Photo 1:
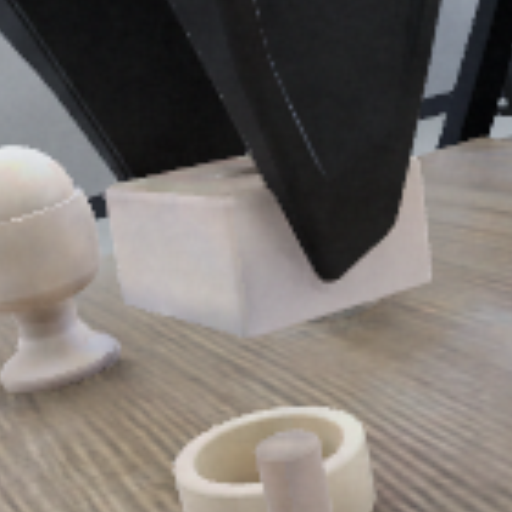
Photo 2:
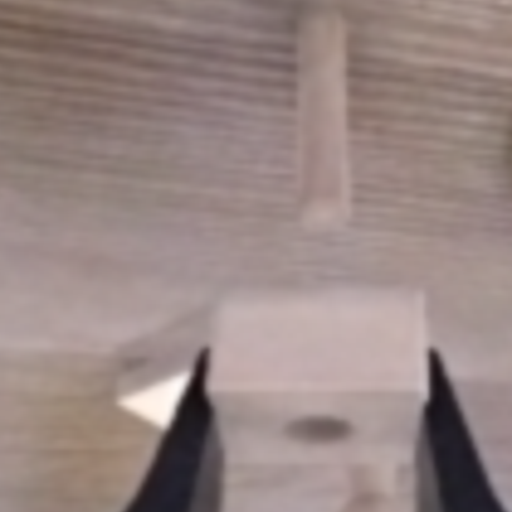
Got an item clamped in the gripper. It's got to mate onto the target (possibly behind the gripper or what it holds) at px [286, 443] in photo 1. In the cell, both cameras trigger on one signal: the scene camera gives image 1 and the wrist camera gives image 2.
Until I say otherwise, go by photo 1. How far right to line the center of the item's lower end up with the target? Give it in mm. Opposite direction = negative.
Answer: -2.4

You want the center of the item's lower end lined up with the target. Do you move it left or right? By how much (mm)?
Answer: Left, 2.4 mm

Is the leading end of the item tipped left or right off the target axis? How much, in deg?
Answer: Left, 5°

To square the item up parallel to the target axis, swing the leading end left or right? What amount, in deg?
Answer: Right, 5°

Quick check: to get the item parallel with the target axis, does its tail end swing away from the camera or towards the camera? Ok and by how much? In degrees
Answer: Towards, 3°

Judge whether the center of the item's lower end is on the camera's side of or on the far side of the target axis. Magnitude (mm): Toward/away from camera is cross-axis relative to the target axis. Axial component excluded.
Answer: Far side, 0.7 mm
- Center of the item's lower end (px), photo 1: (272, 291)
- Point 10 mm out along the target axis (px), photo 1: (271, 373)
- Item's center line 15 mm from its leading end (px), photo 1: (255, 174)
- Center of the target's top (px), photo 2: (323, 217)
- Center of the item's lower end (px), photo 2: (320, 331)
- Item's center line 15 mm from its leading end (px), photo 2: (319, 426)
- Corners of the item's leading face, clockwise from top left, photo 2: (212, 286), (425, 286), (412, 370), (228, 371)
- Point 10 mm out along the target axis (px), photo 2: (324, 266)
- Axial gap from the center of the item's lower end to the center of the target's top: 20.5 mm
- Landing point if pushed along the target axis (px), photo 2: (319, 226)
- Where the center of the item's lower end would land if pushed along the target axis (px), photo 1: (303, 437)

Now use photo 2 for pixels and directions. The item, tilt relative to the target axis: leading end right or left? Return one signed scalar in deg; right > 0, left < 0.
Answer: 1

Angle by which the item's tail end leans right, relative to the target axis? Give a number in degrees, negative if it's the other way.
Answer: -1

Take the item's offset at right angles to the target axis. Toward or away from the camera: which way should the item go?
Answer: Toward the camera

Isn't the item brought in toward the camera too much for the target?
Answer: No
